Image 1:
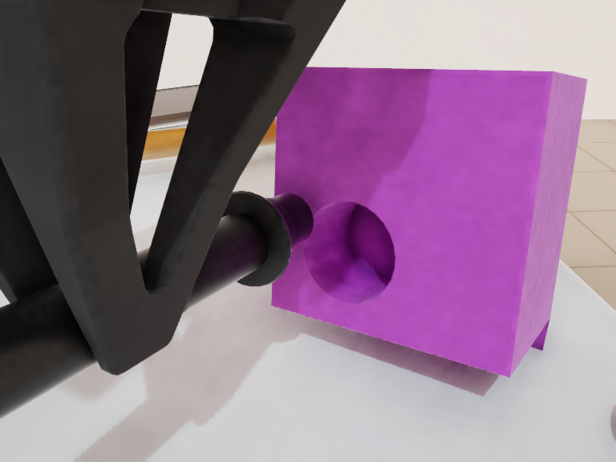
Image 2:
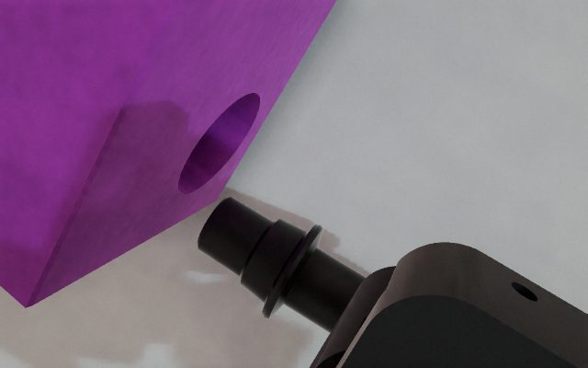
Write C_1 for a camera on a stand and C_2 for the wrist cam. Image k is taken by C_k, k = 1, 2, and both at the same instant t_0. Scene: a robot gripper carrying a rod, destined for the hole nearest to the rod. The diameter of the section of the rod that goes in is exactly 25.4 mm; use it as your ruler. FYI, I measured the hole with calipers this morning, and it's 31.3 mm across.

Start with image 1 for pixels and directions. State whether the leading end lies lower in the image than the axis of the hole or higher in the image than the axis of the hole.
higher
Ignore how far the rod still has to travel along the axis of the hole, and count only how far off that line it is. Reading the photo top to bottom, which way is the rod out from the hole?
Toward the top
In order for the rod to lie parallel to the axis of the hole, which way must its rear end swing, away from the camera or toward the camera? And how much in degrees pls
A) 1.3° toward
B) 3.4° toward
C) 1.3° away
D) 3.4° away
D
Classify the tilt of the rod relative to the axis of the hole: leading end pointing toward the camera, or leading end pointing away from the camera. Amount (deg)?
away, 3.4°
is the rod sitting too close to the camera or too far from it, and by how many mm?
too far from the camera, 6.4 mm
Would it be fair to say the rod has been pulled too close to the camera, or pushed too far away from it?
pushed
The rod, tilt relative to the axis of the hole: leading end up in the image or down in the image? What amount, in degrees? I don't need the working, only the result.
up, 6.0°
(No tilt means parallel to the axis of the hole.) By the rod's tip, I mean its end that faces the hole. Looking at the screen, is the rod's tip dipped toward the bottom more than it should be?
No
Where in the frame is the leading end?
(291, 218)
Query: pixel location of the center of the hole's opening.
(347, 253)
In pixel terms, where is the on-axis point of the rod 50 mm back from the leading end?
(176, 275)
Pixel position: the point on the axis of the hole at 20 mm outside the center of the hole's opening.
(309, 268)
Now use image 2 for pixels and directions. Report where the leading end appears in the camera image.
(213, 222)
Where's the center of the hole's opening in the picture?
(220, 144)
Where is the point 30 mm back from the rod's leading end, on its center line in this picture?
(319, 287)
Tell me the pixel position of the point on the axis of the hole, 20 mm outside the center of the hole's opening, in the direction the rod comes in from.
(282, 192)
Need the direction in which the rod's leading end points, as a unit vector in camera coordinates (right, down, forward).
[-0.85, -0.50, 0.14]
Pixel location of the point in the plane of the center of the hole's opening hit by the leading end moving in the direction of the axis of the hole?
(176, 192)
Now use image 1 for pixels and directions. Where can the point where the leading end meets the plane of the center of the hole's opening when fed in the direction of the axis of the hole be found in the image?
(313, 211)
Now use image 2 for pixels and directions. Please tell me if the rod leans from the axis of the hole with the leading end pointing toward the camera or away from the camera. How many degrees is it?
toward, 0.6°
